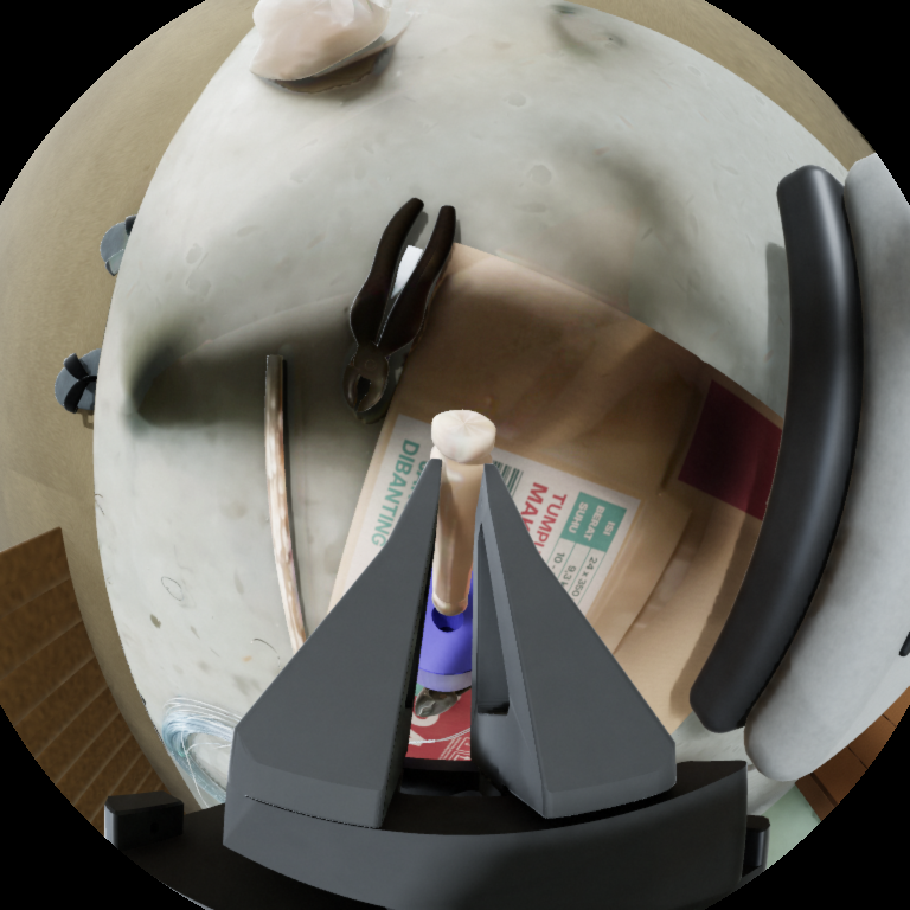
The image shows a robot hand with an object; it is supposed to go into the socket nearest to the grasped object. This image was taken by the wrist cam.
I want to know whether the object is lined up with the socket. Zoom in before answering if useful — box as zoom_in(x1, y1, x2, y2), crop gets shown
zoom_in(350, 500, 540, 690)
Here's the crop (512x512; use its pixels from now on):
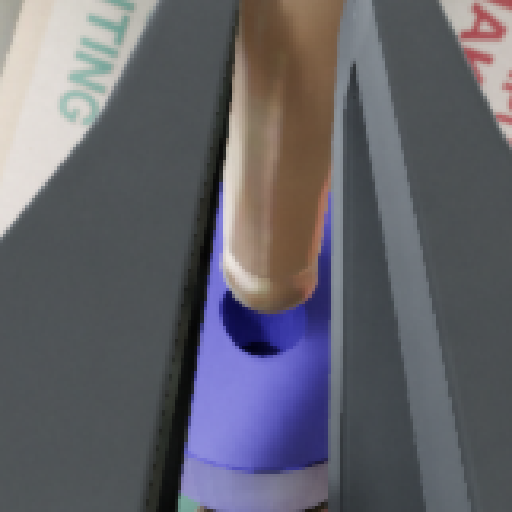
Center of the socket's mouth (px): [263, 315]
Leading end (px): [268, 273]
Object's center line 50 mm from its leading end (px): [288, 39]
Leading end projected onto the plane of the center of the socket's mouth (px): [264, 341]
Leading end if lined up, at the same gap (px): [267, 243]
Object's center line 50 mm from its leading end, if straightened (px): [279, 93]

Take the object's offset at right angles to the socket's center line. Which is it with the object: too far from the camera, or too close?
Too close to the camera, 5 mm.

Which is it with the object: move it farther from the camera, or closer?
Move it farther from the camera, 5 mm.

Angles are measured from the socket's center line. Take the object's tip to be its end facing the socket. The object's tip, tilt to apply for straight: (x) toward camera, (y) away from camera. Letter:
y
